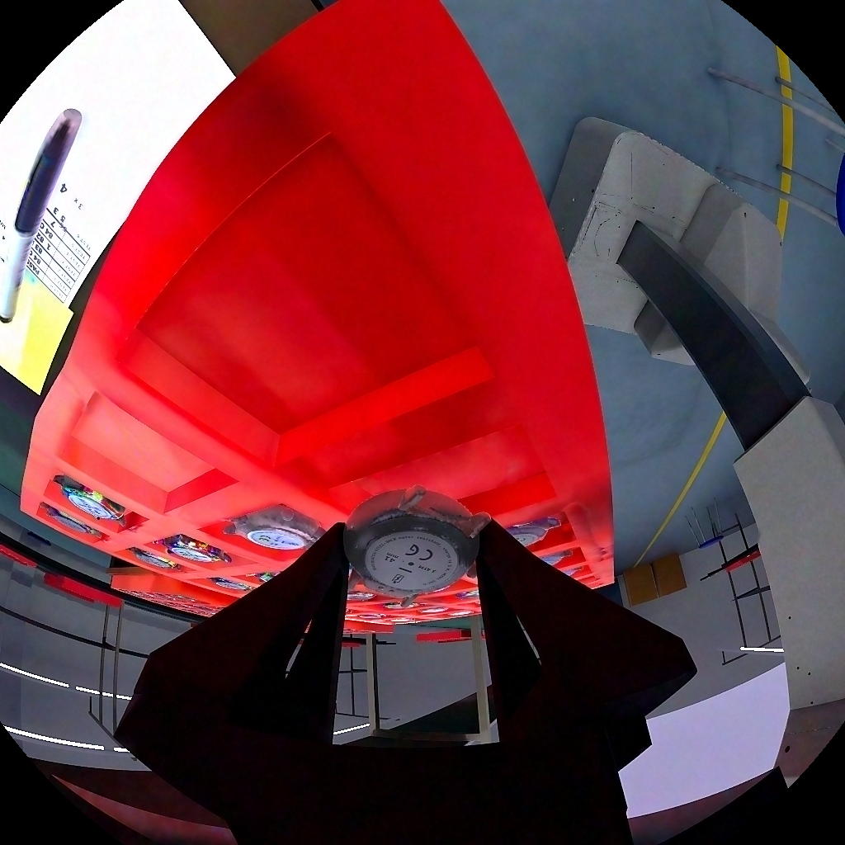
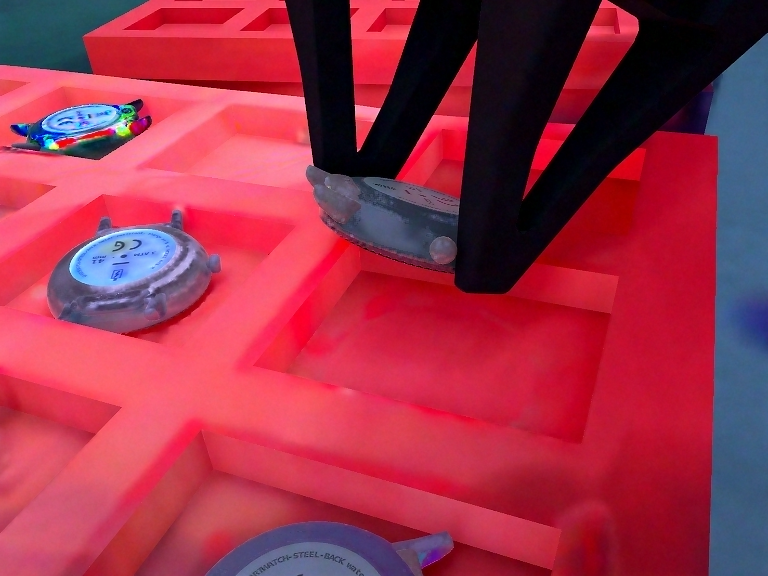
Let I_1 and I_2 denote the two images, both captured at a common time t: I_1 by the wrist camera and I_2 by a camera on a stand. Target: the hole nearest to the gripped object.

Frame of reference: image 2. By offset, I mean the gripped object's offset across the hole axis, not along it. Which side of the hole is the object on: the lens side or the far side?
the far side

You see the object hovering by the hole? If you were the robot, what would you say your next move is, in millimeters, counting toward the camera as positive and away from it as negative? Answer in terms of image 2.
+10 mm

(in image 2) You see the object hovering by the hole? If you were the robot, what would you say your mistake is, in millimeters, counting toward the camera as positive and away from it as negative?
-10 mm

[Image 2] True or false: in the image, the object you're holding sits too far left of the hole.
True

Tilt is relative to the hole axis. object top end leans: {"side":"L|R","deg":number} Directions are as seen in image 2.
{"side":"R","deg":18}

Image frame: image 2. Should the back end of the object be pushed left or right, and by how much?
Left, 18°

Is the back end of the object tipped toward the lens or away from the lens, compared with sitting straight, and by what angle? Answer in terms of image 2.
Away from the lens, 19°

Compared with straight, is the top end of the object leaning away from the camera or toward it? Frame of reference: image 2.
Away
